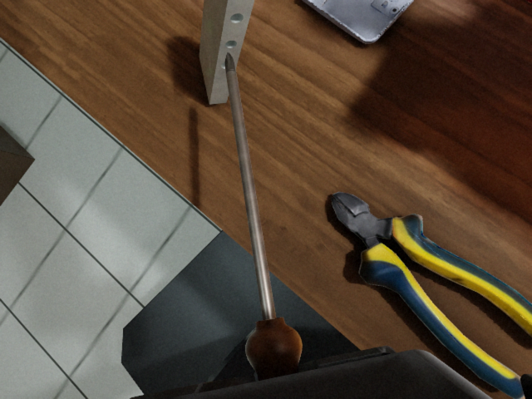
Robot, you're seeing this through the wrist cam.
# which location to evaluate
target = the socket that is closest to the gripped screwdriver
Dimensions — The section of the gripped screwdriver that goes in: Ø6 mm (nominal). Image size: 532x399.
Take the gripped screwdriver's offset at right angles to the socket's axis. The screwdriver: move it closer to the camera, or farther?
Farther
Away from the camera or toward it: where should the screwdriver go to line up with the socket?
Away from it
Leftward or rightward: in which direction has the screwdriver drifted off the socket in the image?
Leftward
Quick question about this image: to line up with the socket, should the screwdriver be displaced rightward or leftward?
It should be displaced rightward.
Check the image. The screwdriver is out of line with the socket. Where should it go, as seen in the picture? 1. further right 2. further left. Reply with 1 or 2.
1
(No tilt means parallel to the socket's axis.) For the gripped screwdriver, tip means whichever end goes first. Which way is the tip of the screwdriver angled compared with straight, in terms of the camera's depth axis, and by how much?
Away from the camera, 11°
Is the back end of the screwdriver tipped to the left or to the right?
left
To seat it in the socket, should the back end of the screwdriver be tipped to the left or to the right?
right
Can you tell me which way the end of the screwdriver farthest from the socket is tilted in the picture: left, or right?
Left
